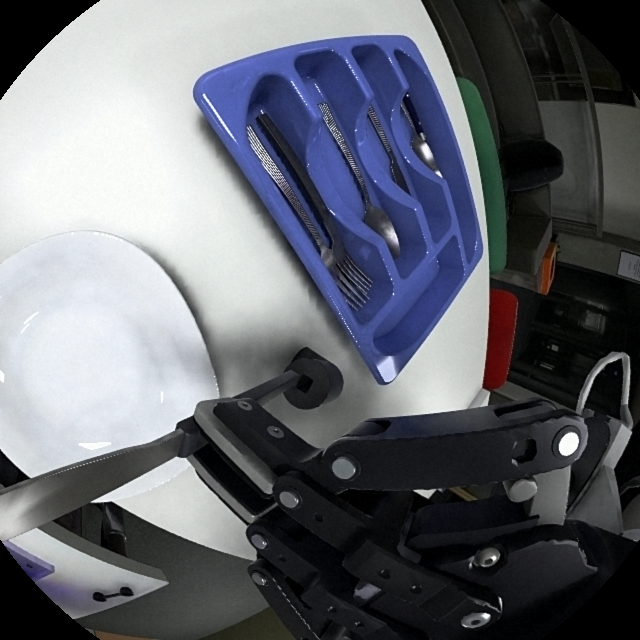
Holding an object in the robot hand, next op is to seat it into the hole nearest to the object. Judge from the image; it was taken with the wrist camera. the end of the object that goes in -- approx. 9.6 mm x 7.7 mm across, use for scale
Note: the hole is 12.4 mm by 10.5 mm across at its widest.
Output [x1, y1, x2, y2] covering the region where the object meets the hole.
[250, 330, 350, 430]
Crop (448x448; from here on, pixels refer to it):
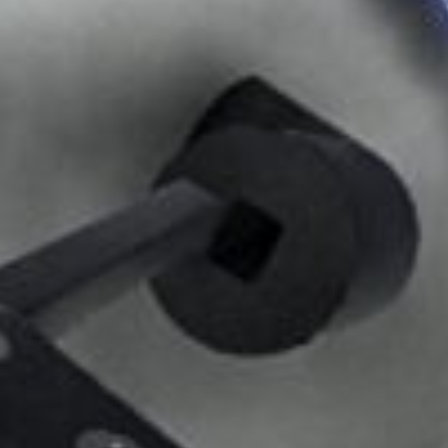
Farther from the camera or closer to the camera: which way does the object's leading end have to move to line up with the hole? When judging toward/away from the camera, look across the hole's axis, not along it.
Closer
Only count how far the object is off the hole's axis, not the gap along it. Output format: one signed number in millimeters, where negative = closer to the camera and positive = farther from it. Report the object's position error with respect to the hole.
1.5
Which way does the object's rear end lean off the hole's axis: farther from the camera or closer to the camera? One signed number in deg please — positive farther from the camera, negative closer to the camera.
-3
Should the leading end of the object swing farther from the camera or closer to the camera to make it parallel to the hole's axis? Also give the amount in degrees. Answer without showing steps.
Closer, 3°
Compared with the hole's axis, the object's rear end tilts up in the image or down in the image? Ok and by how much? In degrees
Down, 11°
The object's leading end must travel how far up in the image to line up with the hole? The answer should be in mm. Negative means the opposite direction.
-5.1
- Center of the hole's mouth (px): (244, 241)
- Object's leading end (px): (191, 212)
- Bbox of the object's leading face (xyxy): [158, 176, 223, 247]
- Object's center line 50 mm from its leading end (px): (52, 293)
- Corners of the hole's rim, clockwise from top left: (236, 194), (287, 225), (253, 288), (203, 256)
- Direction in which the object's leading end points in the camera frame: [0.23, 0.01, 0.97]
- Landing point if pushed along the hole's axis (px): (235, 211)
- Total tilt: 12°
